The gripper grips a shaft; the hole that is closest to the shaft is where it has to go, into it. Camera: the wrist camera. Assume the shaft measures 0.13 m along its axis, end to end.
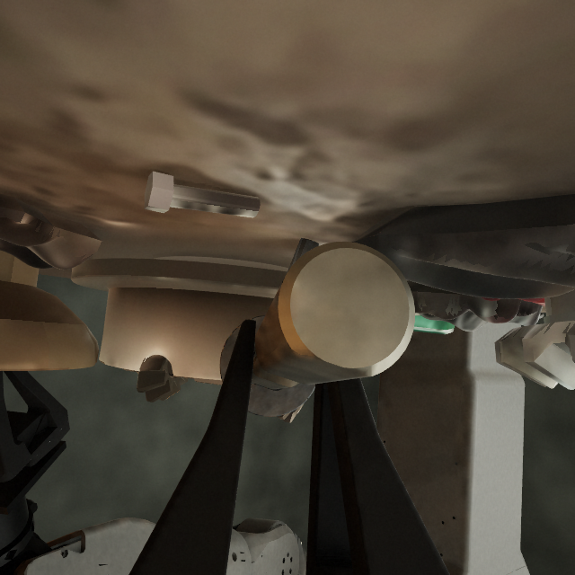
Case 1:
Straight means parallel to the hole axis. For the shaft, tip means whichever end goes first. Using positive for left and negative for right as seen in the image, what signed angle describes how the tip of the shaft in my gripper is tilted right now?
10°

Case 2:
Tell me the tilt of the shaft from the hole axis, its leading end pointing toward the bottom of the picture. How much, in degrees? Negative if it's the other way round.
7

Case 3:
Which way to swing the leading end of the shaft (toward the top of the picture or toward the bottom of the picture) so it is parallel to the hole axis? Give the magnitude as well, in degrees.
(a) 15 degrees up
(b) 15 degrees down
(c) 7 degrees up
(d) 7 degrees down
c
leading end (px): [266, 365]
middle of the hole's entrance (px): [269, 365]
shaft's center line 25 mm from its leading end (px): [273, 361]
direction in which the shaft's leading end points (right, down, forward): [-0.13, 0.23, 0.96]

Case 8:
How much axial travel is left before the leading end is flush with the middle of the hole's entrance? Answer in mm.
Unclear from nearly end-on: roughly 5 to 27 mm. A side view would settle it.
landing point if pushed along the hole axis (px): [268, 364]
